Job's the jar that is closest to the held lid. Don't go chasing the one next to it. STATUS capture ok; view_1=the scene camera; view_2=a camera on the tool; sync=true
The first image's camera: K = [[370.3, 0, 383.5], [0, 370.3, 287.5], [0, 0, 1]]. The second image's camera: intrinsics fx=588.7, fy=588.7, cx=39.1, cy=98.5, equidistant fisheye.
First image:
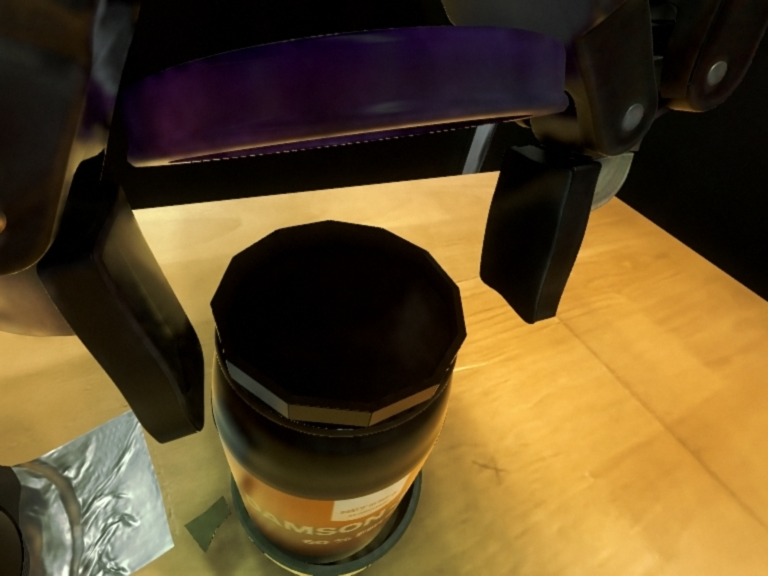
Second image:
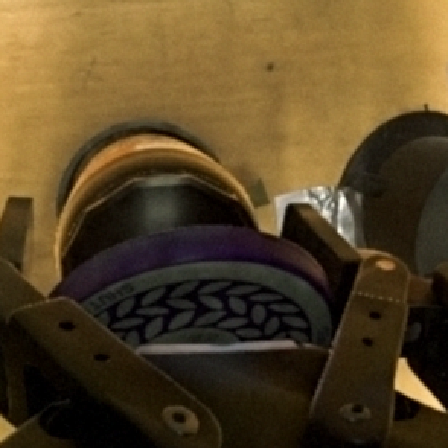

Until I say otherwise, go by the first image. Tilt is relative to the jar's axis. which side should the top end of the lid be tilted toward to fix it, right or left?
right
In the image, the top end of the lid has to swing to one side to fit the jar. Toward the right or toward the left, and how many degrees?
Toward the right, 15°
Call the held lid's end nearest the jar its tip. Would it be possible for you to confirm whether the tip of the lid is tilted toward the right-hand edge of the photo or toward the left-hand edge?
It is tilted toward the right-hand edge.
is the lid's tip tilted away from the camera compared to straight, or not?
no
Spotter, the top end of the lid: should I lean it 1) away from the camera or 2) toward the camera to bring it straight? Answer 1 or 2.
2
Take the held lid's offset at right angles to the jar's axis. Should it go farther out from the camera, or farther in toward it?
Farther in toward the camera, 1.5 mm.
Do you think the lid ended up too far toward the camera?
No
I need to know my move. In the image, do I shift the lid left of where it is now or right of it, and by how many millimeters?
Right of it, 2.0 mm
